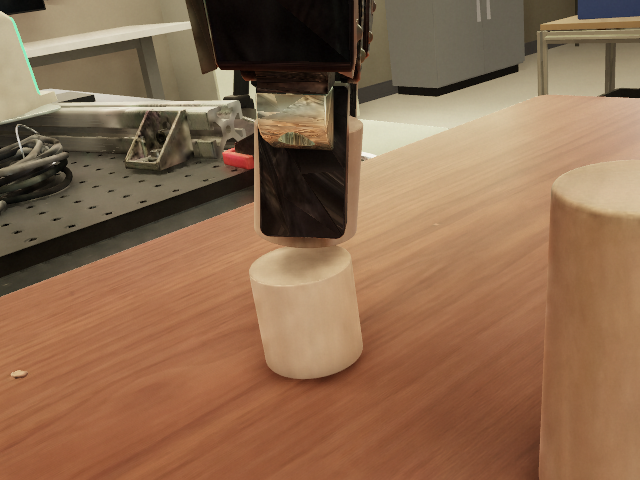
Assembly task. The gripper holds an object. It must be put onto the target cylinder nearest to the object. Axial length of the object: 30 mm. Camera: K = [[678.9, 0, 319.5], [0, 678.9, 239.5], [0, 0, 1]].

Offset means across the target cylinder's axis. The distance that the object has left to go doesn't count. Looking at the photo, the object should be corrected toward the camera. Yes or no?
Yes
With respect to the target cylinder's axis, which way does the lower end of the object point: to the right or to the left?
Left
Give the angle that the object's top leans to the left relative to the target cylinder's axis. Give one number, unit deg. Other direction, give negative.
-9.3
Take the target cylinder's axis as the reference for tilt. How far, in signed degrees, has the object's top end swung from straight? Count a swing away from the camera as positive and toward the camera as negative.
-2.3°
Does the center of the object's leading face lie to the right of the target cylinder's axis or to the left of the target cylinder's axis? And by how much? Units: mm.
Right, 3.1 mm
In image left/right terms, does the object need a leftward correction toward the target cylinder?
Yes
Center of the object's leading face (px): (305, 227)
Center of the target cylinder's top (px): (299, 262)
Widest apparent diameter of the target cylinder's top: 104 px
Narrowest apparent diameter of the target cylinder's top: 40 px
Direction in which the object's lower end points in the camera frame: [-0.03, 0.92, 0.39]
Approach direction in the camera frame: [0.13, 0.92, 0.36]
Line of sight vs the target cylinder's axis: 67.1°
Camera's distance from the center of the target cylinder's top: 19.0 cm
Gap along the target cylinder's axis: 9.0 mm
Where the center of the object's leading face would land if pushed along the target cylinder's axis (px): (310, 257)
